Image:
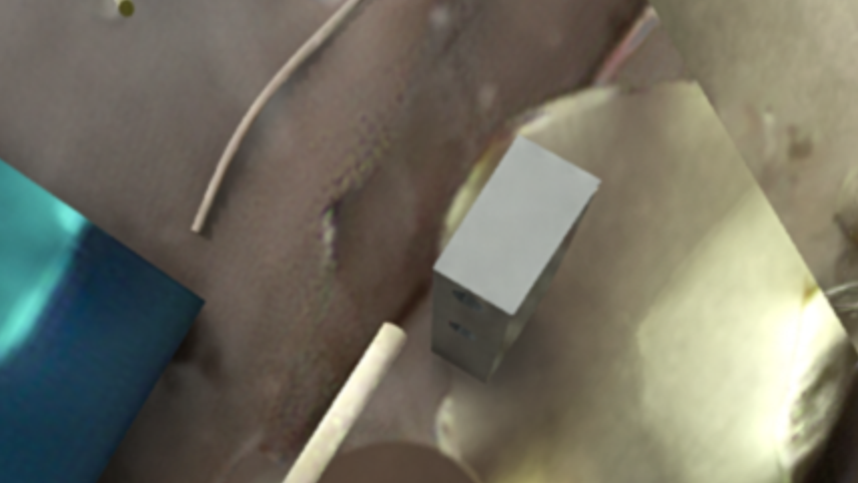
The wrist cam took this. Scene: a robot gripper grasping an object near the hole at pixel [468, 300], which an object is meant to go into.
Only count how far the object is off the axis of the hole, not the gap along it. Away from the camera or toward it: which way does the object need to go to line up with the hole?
away
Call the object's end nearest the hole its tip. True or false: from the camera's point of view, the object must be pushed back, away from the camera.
True
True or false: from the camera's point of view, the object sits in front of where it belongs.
True
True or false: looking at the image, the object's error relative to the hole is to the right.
False
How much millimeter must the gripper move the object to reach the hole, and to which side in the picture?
9 mm to the right
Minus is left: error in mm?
-9 mm
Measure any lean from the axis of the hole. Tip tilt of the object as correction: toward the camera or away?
As correction, the tip should be tilted 9° toward the camera.
